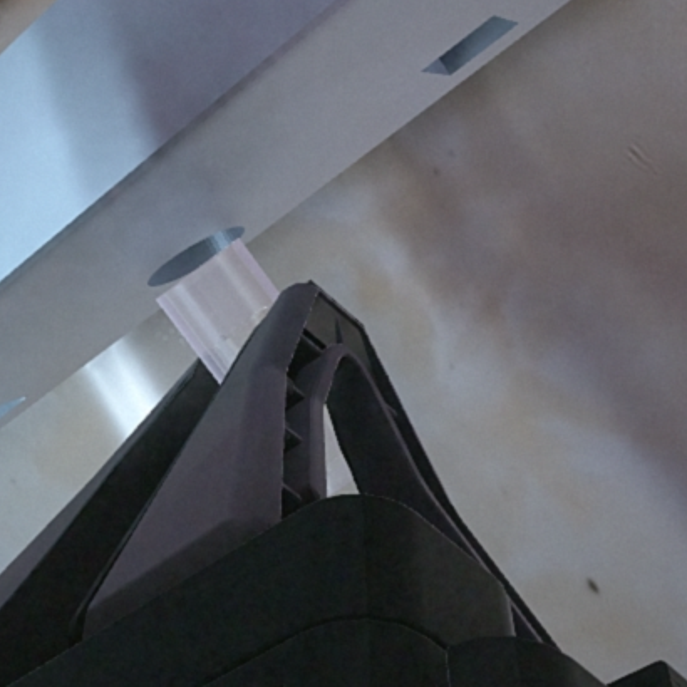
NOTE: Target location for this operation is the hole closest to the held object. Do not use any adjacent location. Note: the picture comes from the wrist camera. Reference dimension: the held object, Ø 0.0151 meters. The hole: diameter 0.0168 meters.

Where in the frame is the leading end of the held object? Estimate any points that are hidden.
(197, 268)

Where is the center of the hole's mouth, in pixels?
(196, 256)

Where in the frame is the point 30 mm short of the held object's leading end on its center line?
(319, 433)

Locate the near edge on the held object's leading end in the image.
(198, 268)

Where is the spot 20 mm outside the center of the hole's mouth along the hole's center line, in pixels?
(263, 372)

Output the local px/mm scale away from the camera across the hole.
1.4

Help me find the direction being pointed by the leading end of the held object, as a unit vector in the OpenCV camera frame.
[-0.60, -0.80, 0.03]

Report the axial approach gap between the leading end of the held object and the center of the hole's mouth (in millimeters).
2.4 mm

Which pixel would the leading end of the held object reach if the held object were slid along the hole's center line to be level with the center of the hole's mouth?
(189, 254)

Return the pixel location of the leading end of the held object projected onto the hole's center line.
(204, 270)

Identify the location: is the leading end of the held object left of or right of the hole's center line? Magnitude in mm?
left, 0.8 mm

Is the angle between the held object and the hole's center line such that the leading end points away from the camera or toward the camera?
toward

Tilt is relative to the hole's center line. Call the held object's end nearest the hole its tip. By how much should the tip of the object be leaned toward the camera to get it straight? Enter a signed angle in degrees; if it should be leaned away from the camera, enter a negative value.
-12°

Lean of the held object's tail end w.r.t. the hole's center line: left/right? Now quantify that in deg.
right, 6°

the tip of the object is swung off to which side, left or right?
left

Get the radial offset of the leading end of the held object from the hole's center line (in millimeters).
3.9 mm
